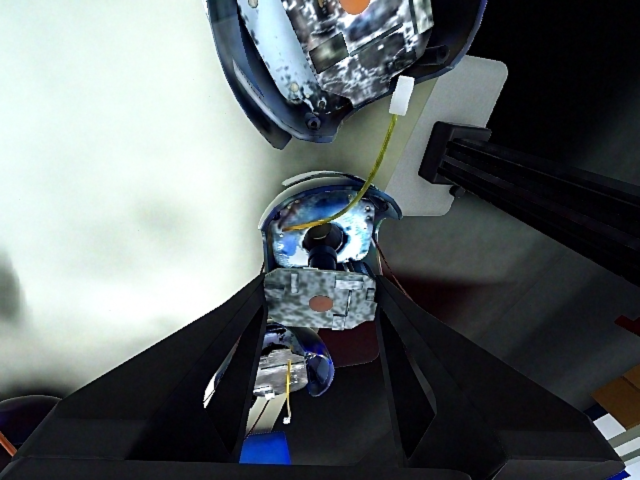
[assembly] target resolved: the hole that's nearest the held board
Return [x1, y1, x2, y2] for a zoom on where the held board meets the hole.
[250, 180, 400, 330]
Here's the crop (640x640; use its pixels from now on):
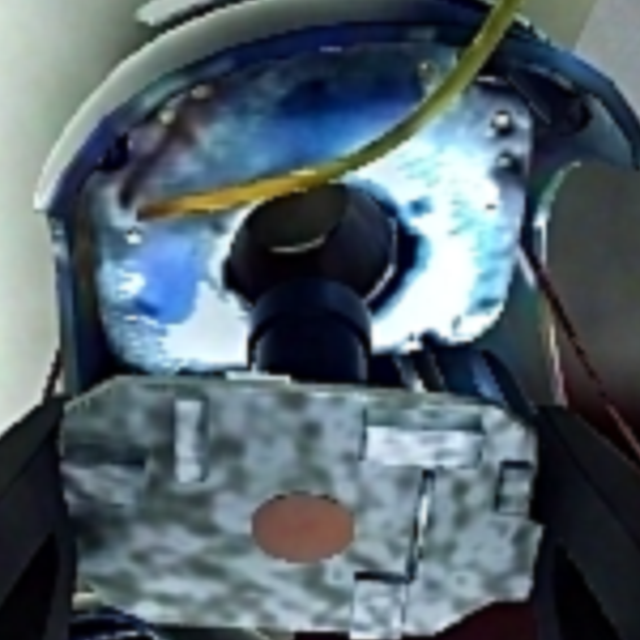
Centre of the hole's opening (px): [314, 257]
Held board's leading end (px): [310, 323]
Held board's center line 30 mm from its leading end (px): [303, 503]
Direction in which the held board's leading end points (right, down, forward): [0.04, -0.59, 0.80]
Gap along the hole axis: 10.7 mm
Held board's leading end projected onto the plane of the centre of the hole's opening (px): [295, 277]
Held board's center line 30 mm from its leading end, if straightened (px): [366, 491]
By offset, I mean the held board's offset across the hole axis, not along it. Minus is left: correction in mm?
3.3 mm
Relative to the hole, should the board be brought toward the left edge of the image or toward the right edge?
It should be brought toward the right edge.
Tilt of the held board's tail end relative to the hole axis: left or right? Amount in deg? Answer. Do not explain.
Left, 13°
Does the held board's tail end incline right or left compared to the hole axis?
Left
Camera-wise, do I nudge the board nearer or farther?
nearer
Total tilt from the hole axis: 13°
